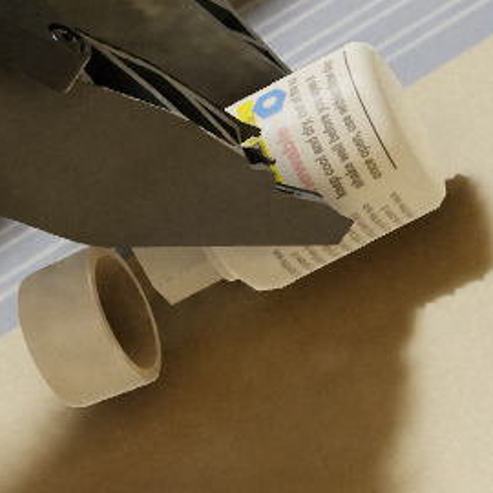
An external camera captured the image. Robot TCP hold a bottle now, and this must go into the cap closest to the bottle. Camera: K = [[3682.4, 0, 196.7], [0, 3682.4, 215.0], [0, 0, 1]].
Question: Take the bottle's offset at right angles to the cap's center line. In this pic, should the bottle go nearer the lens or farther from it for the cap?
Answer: Nearer
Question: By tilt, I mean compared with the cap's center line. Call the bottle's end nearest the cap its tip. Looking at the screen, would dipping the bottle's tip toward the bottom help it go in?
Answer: No
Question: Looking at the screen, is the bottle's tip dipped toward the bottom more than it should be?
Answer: Yes
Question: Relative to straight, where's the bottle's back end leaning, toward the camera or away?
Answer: It's leaning away from the camera.
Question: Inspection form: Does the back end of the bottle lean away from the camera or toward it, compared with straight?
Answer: The back end leans 6° away from the camera.
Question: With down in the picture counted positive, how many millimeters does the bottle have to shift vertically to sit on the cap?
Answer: 7.1 mm
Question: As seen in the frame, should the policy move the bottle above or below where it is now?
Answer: Below
